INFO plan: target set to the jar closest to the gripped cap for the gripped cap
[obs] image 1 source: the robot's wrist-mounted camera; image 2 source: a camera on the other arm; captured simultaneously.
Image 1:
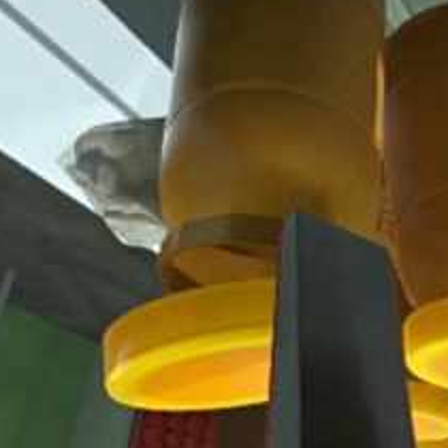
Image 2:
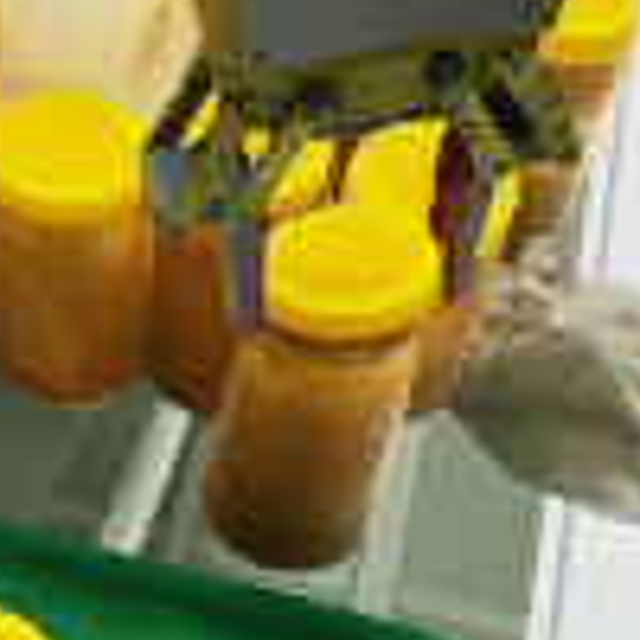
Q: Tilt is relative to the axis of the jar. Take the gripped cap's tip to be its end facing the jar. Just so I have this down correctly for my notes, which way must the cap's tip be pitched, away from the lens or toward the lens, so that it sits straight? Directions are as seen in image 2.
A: Away

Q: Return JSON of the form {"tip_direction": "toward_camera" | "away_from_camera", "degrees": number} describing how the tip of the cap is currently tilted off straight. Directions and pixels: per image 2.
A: {"tip_direction": "toward_camera", "degrees": 9}

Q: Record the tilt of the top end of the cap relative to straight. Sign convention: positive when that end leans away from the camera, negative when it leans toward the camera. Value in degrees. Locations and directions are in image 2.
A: 9°

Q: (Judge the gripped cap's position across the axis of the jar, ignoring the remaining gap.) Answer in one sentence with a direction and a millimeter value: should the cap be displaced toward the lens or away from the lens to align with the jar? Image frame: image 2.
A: It should be displaced 6.8 mm away from the lens.

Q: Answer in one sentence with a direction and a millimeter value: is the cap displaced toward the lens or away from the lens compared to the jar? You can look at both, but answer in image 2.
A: It is displaced 6.8 mm toward the lens.

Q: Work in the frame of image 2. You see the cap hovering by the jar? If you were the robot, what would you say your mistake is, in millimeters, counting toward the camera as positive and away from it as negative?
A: +6.8 mm

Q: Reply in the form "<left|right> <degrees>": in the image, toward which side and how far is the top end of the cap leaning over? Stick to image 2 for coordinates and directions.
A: left 12

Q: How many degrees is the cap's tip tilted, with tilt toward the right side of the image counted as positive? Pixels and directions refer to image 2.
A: 12°
